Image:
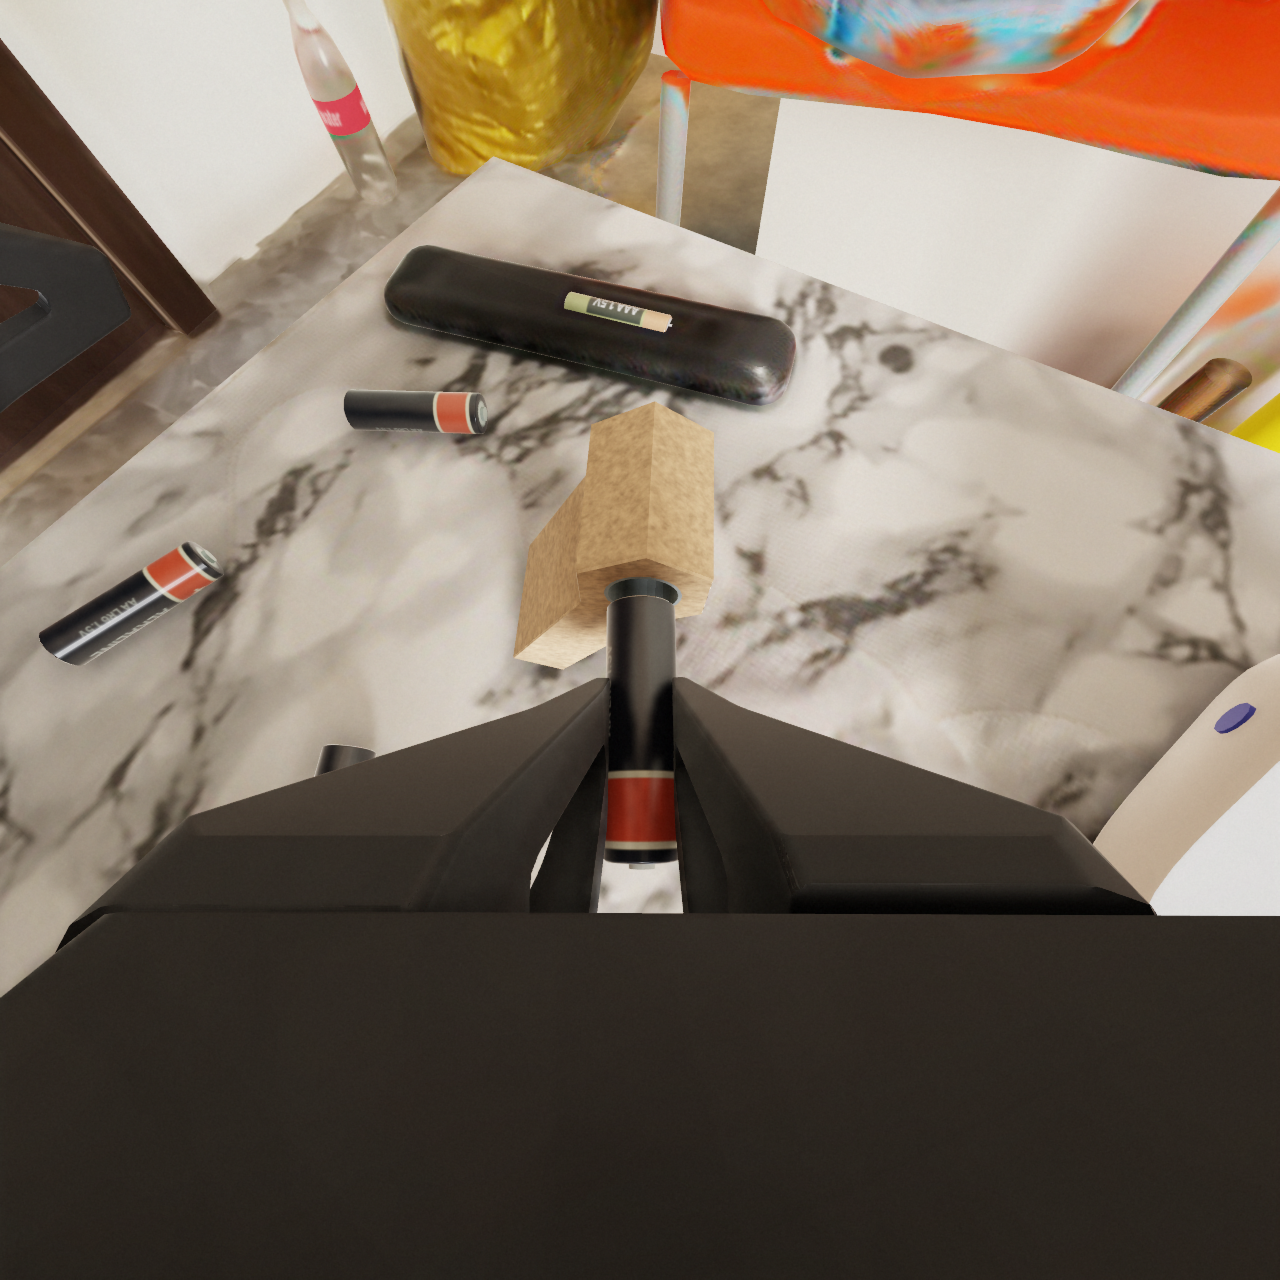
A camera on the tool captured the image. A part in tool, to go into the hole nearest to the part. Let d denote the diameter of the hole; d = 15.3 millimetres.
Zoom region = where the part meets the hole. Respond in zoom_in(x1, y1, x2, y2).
zoom_in(440, 520, 840, 920)
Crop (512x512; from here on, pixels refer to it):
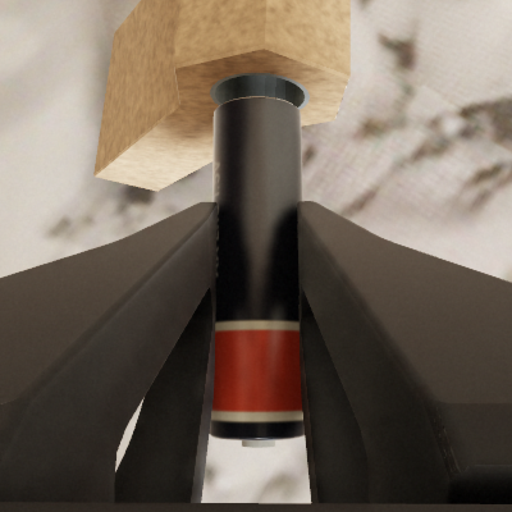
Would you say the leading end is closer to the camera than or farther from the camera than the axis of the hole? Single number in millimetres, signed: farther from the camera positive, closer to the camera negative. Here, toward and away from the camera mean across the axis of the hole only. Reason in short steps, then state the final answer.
Leading end at [257, 111], hole at [259, 96]
Gap along the axis ≈ 5.1 mm
Pushed straight in, it lands at [258, 83]
Its miss has a component of 13.2 px closer to the camera
Scale that way ≈ 2.71 px/mm
Offset = 13.2 / 2.71 = 4.9 mm
Answer: -4.9
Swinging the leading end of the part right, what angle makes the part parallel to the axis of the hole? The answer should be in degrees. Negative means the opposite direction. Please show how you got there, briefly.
Leading end at [257, 111]
50 mm back along its center line: [258, 445]
If it were straight, that would be at [238, 446]
The difference has a component of 20.5 px right
At about 7.27 px/mm, that's 20.5 / 7.27 = 2.8 mm
Its rear end leans asin(2.8 / 50) = 3° that way, so its leading end points left
Answer: +3
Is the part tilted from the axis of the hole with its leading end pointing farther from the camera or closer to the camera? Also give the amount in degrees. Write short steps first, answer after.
If it were straight, the part would be seen about 65° from end-on
It's seen about 69° from end-on
Its rear end leans 69 - 65 = 4° farther from the camera, so its leading end points closer to the camera
Answer: closer, 4 degrees
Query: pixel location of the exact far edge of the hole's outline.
[258, 115]
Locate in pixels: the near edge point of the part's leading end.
[258, 94]
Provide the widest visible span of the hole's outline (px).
90 px
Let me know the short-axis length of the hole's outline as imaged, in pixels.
40 px
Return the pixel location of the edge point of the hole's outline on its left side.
[214, 93]
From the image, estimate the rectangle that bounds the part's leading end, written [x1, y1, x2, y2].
[213, 94, 300, 126]
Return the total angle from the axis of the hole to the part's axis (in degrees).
5 degrees
